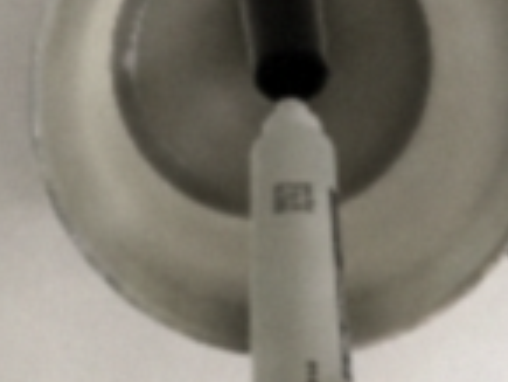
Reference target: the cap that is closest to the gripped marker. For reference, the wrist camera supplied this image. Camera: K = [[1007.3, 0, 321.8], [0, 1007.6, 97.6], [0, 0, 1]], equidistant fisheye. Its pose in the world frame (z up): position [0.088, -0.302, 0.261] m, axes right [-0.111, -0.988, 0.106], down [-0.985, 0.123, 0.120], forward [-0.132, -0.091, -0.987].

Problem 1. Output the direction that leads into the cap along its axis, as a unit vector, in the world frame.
[0.52, -0.05, -0.86]

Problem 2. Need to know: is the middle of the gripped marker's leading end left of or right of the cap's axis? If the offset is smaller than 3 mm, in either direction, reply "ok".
ok

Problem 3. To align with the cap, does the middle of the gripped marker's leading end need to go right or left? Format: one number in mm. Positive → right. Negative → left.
0

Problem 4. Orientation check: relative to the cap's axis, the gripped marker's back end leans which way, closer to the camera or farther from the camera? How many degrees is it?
1° farther

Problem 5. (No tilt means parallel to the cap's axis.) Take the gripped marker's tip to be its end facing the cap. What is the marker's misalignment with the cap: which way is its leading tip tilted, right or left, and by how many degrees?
Right, 3 degrees

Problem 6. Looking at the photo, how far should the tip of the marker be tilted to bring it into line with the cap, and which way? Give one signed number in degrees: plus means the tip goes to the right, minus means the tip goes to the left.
-3°

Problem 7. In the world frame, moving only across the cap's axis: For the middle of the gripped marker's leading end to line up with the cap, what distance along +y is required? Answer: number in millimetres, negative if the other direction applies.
0
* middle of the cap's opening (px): (291, 75)
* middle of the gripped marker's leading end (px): (293, 92)
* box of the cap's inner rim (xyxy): [261, 51, 320, 99]
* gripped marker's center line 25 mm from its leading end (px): (296, 173)
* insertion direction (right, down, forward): [-0.10, -0.62, 0.78]
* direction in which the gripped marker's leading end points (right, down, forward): [-0.05, -0.64, 0.77]
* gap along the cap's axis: 6 mm
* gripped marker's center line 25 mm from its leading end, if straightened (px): (302, 170)
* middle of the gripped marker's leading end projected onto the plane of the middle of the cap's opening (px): (290, 74)
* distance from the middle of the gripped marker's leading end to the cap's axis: 0 mm
